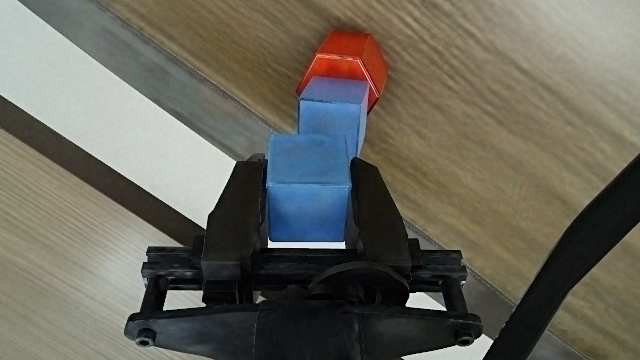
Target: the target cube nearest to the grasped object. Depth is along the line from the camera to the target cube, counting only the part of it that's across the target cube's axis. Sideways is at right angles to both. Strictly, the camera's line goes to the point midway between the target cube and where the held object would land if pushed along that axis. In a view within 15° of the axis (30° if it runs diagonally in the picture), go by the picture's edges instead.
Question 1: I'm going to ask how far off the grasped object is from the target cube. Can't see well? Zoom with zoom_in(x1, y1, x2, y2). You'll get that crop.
zoom_in(250, 70, 420, 240)
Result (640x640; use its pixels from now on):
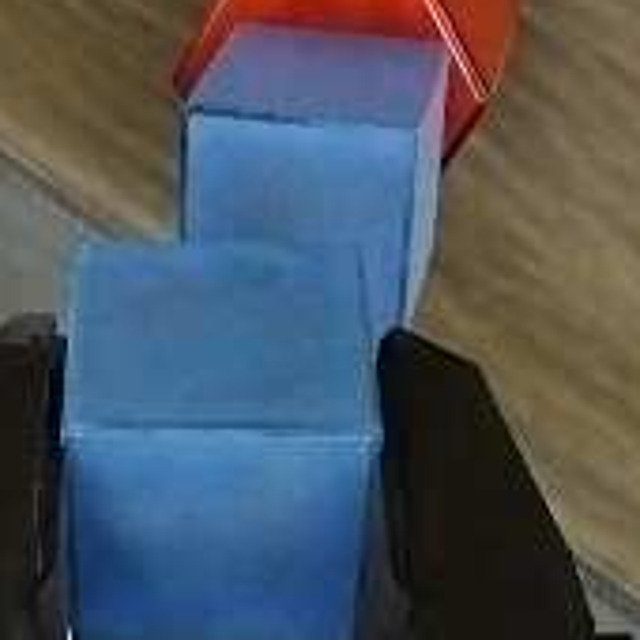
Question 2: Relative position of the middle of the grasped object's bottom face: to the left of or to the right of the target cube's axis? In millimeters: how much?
2.1 mm left
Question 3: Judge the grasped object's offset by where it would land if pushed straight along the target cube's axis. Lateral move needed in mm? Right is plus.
2.1 mm
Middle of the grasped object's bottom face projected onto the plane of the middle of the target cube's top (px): [268, 245]
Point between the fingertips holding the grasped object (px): [217, 414]
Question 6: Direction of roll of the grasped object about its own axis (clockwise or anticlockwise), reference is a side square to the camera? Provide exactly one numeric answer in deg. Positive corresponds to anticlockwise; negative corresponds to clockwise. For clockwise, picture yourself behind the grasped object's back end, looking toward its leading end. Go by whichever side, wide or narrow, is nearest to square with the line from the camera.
-2
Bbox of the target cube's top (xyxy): [175, 102, 421, 360]
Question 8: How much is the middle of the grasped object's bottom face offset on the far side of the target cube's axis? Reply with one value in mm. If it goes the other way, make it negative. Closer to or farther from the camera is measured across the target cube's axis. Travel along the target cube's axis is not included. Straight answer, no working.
2.7
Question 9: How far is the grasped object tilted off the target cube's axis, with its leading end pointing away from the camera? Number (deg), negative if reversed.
-4
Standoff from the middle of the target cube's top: 26.6 mm
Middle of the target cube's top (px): [292, 235]
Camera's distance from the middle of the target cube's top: 22.4 cm
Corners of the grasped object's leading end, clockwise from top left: [74, 238], [363, 242], [344, 457], [82, 455]
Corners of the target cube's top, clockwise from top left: [177, 102], [421, 130], [402, 360], [175, 330]
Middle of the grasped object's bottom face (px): [216, 353]
